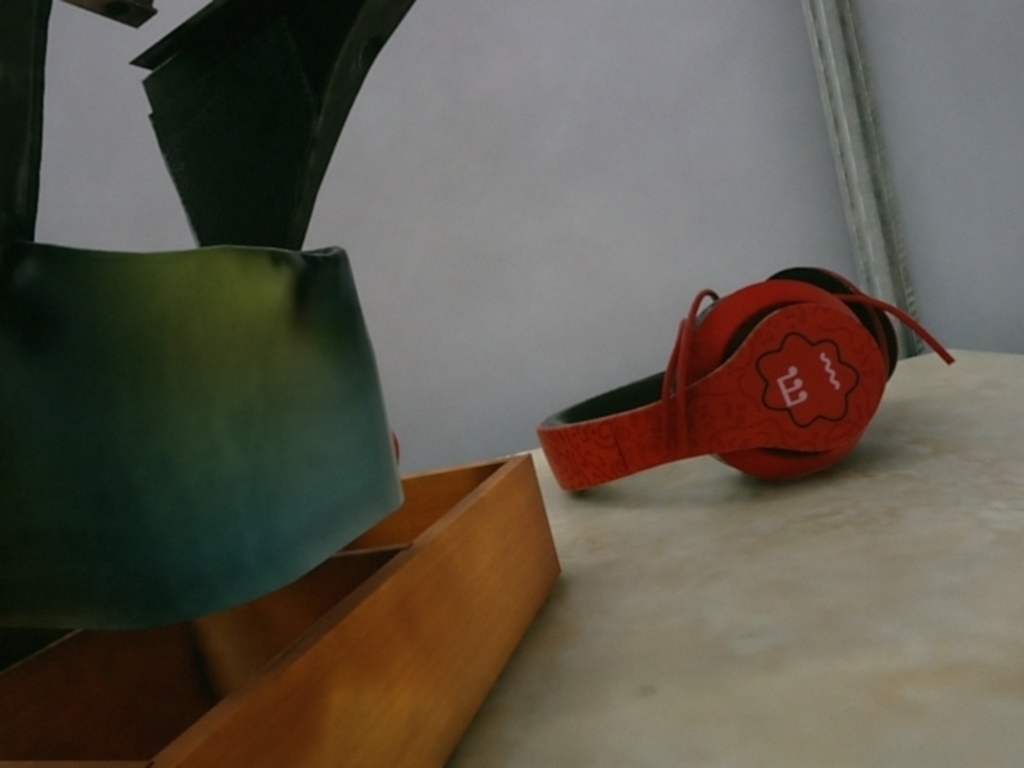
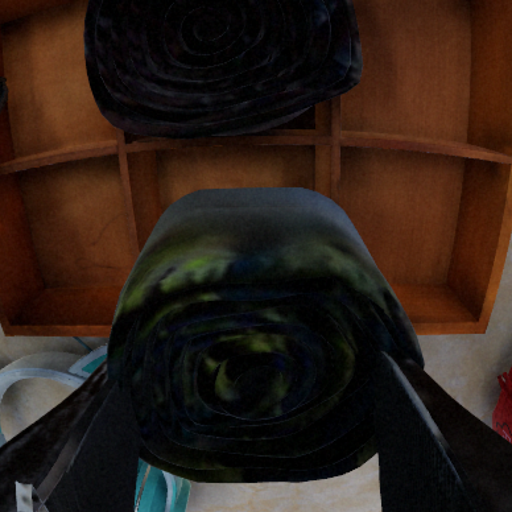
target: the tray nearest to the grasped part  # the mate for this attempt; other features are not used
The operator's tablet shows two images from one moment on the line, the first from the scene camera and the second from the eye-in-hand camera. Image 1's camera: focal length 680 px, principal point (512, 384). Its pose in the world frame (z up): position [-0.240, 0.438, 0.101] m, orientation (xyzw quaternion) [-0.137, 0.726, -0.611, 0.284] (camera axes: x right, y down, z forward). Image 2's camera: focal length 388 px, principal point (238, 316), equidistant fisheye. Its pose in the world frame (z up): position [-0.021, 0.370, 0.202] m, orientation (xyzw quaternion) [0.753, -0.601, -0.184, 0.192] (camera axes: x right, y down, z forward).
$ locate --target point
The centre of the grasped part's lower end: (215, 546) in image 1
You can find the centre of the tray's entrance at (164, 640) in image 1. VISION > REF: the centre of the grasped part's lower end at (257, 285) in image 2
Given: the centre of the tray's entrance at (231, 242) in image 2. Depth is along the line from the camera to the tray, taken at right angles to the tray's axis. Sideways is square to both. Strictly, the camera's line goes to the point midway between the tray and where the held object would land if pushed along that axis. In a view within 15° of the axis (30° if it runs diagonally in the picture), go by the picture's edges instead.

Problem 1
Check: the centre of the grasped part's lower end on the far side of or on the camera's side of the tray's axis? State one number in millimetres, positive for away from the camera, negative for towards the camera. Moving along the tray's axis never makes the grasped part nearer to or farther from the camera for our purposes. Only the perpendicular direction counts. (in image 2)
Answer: 10
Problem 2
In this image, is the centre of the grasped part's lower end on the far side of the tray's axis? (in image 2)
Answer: yes
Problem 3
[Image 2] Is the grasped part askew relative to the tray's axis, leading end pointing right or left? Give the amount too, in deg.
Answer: 1° left
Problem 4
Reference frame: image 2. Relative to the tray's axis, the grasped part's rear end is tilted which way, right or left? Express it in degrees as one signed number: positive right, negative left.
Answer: 1
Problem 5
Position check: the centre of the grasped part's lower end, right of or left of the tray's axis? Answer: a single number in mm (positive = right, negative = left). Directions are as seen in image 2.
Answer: 12
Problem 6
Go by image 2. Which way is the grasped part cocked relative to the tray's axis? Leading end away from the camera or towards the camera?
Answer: towards
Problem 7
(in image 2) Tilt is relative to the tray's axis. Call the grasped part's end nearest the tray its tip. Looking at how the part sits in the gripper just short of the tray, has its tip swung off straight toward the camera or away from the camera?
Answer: Its tip has swung 5° toward the camera.
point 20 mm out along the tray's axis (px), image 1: (138, 558)
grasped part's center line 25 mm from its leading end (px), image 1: (192, 442)
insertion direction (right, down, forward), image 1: [0.25, 0.96, 0.09]
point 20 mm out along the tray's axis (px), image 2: (228, 260)
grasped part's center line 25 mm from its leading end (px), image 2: (258, 323)
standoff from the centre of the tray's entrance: 17 mm
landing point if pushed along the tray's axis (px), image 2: (257, 267)
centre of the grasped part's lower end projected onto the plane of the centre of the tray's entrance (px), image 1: (236, 614)
